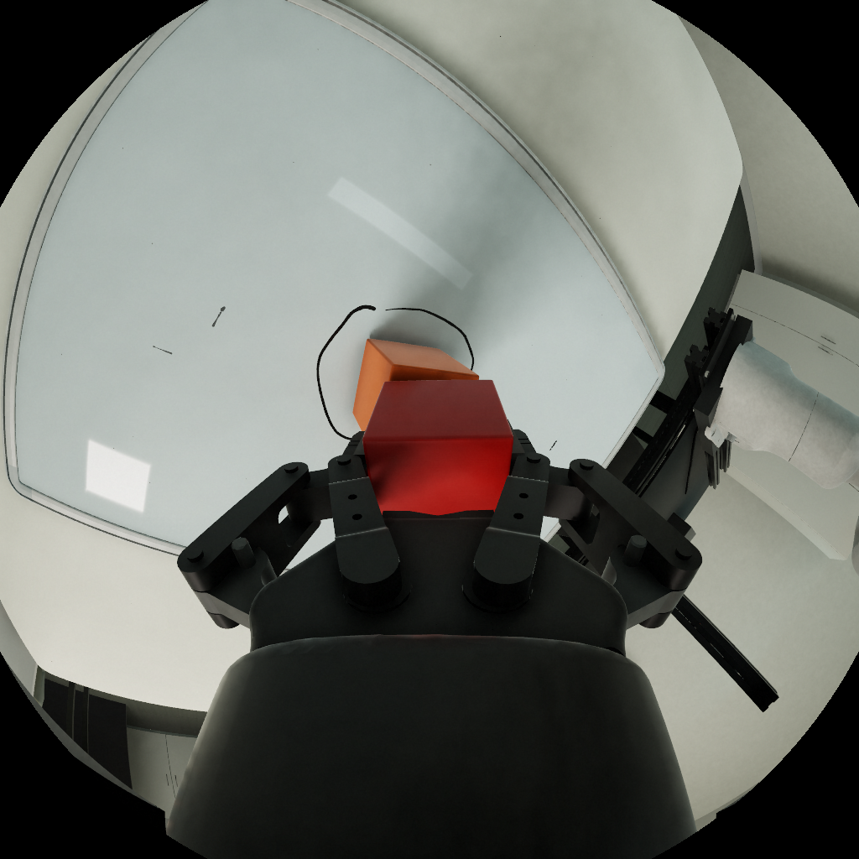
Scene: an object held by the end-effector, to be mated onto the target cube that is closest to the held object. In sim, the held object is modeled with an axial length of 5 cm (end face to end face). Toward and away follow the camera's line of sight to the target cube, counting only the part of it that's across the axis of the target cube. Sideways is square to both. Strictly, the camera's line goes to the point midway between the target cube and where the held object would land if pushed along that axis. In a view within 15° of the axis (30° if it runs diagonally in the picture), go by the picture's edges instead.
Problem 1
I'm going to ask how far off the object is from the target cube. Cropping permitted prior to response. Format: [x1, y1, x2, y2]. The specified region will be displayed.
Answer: [360, 300, 580, 520]
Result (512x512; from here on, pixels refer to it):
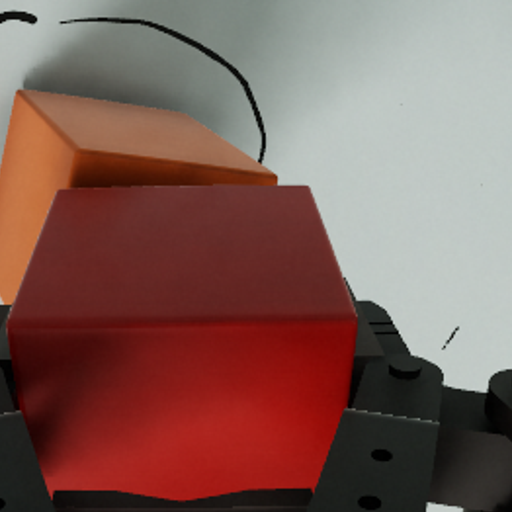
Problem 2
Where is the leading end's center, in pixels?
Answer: (185, 294)
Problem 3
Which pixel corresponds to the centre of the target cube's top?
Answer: (158, 268)
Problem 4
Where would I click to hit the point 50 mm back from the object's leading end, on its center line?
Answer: (184, 456)
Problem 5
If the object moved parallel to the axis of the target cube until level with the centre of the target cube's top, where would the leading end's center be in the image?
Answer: (160, 267)
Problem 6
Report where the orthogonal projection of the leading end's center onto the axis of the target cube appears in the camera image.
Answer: (183, 296)
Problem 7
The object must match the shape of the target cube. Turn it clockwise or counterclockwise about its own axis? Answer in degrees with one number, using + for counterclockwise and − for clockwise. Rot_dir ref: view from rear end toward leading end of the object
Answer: -17.5
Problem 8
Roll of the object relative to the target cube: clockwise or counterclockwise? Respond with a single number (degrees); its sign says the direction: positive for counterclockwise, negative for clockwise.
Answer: +17.5
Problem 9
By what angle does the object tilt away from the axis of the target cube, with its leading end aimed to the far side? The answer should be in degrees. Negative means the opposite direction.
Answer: +16.6
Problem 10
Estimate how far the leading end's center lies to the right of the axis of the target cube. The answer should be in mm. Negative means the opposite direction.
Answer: +0.5
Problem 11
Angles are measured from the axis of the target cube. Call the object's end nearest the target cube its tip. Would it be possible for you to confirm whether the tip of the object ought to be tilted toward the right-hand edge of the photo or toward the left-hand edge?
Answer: It ought to be tilted toward the left-hand edge.
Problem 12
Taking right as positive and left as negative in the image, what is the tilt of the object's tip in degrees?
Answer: 19.9°
